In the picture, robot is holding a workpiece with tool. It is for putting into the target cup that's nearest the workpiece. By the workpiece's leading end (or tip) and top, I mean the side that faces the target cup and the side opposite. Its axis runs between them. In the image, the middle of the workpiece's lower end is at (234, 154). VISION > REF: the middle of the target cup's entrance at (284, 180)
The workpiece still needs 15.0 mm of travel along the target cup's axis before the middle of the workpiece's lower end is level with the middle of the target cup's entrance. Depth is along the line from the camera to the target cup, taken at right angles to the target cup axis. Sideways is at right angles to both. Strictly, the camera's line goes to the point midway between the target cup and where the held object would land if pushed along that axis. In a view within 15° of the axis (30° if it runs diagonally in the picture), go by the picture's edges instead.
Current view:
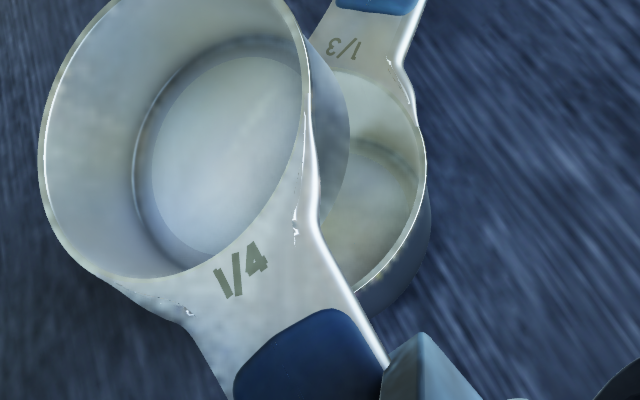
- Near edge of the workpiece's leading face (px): (312, 241)
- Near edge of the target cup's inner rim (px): (366, 275)
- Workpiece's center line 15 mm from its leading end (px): (192, 134)
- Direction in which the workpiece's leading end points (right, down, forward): [0.43, 0.20, 0.88]
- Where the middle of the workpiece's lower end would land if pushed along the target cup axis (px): (263, 186)
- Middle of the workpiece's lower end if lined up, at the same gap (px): (258, 148)
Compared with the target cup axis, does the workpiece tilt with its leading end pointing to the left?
No
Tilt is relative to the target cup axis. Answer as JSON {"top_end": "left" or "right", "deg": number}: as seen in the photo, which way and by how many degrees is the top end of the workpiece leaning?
{"top_end": "left", "deg": 13}
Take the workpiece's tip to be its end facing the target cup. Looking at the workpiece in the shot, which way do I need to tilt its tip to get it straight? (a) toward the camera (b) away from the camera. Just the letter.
a
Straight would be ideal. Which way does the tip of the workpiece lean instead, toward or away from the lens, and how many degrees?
Away from the lens, 6°
